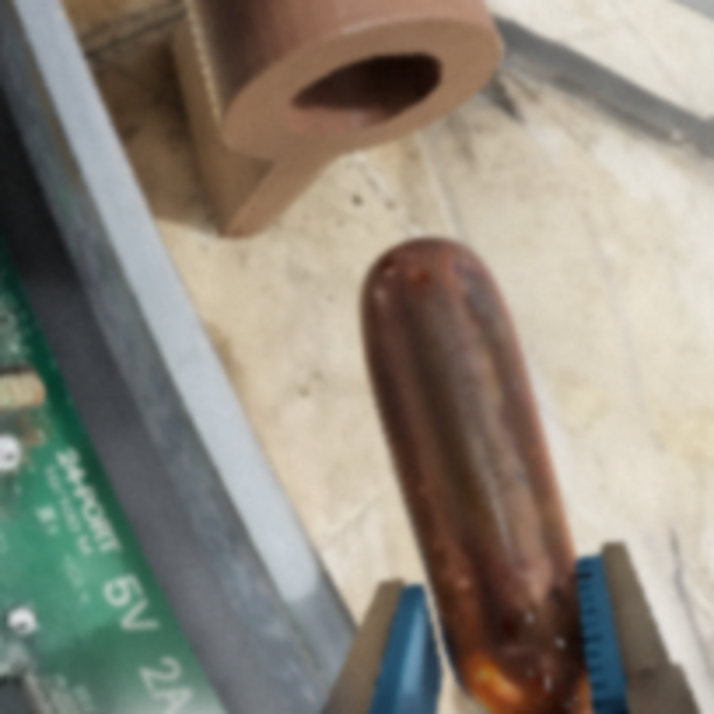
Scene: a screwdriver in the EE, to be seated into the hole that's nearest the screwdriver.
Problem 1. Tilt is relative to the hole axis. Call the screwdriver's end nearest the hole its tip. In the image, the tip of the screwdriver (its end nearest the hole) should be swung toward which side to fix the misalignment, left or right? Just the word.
left
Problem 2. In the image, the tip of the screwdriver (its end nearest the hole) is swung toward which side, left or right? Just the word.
right
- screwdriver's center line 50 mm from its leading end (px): [491, 536]
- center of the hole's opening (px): [364, 96]
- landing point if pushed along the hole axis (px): [365, 108]
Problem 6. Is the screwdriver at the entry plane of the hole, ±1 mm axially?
no
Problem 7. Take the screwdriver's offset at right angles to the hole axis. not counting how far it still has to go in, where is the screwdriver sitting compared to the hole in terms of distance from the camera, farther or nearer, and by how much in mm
farther, 5.2 mm
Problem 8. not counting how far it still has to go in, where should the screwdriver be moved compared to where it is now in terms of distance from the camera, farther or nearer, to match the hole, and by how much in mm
nearer, 5.2 mm
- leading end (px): [412, 251]
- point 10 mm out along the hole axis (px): [381, 148]
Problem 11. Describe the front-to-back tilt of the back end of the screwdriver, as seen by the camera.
Leaning toward the camera
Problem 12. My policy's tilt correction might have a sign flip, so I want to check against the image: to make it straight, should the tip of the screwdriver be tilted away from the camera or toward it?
The tip should be tilted toward the camera.
